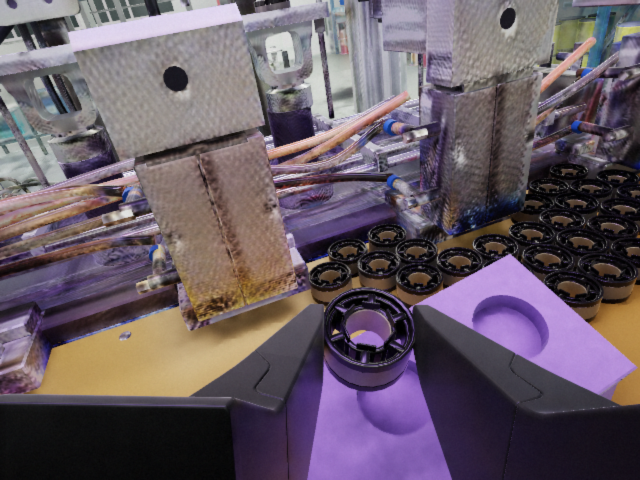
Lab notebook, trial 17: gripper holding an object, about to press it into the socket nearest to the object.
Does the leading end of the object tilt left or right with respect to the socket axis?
left
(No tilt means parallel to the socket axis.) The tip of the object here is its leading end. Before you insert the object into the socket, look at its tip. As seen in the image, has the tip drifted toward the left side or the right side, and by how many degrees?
The left side, 4.8 degrees
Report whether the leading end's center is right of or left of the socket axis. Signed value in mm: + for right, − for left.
-10
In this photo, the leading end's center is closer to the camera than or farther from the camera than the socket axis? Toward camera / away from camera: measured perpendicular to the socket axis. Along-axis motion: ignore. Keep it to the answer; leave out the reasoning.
farther
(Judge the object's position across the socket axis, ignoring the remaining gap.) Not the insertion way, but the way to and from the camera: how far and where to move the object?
2 mm closer to the camera
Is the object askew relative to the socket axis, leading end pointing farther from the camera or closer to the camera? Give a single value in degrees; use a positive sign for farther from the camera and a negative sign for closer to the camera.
-5.5
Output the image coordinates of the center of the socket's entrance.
(395, 392)
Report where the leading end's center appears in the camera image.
(365, 349)
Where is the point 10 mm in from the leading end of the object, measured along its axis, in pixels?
(367, 331)
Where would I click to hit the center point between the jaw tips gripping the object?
(362, 322)
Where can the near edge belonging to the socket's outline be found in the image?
(394, 434)
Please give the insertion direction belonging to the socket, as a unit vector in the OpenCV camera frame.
[0.11, 0.64, 0.76]
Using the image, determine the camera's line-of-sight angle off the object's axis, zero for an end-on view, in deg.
29.9°
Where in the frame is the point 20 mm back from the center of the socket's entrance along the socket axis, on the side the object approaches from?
(397, 370)
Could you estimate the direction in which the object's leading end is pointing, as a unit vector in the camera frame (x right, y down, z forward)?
[0.01, 0.71, 0.71]
